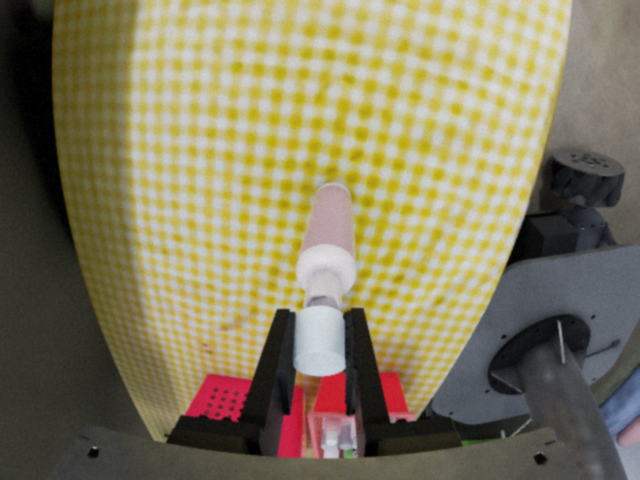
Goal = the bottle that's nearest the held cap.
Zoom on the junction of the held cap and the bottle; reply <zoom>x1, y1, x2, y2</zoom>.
<zoom>260, 270, 380, 390</zoom>
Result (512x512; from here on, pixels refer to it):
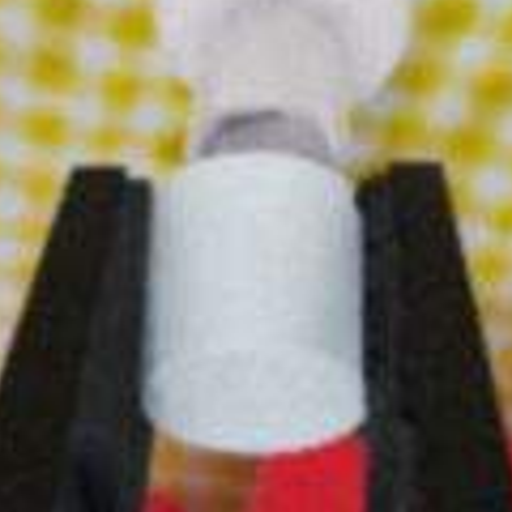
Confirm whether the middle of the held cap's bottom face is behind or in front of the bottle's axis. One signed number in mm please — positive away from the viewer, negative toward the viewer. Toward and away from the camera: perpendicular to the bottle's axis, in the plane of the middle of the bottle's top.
0
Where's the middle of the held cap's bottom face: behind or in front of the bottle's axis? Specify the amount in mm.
0 mm
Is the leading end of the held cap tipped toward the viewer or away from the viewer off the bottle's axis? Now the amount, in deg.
10.0 degrees toward
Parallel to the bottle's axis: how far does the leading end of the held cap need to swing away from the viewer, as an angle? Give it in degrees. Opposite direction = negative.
10.0
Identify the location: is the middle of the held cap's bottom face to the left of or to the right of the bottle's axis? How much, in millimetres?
0 mm
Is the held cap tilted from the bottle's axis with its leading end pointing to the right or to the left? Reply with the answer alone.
Left
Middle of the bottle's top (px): [266, 160]
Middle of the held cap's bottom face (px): [257, 215]
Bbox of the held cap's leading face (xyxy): [150, 149, 365, 273]
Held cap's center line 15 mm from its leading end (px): [256, 322]
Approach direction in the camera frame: [0.08, -0.50, 0.86]
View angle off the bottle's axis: 42.2 degrees
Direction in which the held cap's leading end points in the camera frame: [0.01, -0.65, 0.76]
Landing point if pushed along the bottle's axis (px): [264, 158]
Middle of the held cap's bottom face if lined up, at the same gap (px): [260, 216]
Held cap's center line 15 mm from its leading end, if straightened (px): [247, 307]
